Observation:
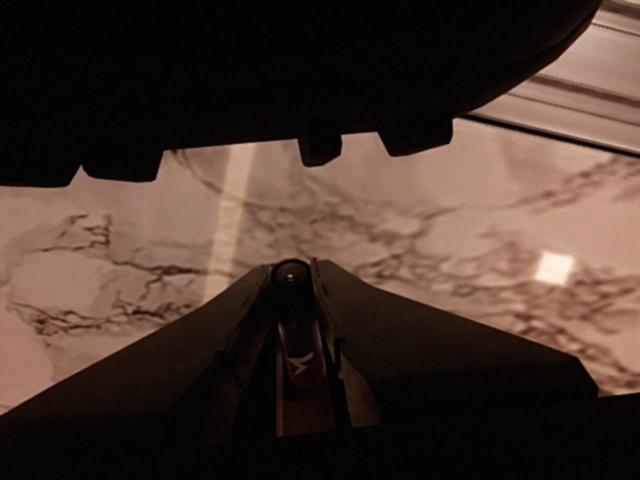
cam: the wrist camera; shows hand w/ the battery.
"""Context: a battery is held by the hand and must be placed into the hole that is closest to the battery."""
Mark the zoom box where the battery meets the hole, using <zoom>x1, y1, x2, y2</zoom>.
<zoom>210, 280, 380, 450</zoom>
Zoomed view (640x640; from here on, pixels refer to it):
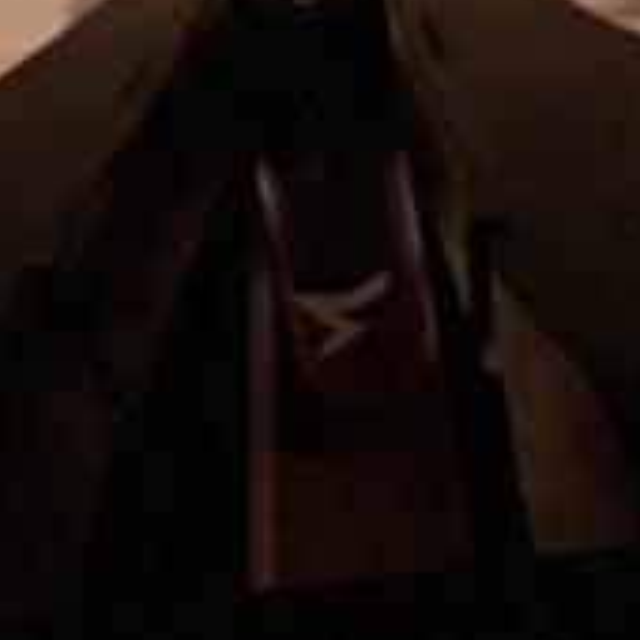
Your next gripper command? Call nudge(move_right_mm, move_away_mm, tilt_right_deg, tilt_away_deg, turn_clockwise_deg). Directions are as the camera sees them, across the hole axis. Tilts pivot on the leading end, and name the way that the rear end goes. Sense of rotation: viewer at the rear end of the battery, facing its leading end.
nudge(-3.6, -1.6, -1, 1, 0)
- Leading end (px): x=367, y=354
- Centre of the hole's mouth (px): x=325, y=384
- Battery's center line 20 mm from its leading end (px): x=342, y=201
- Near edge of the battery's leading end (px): x=381, y=413
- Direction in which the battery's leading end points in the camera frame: [0.07, 0.71, 0.70]
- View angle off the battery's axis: 31.4°
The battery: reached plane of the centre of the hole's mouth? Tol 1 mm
Yes
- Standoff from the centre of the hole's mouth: 0.1 mm
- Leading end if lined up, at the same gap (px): x=325, y=384
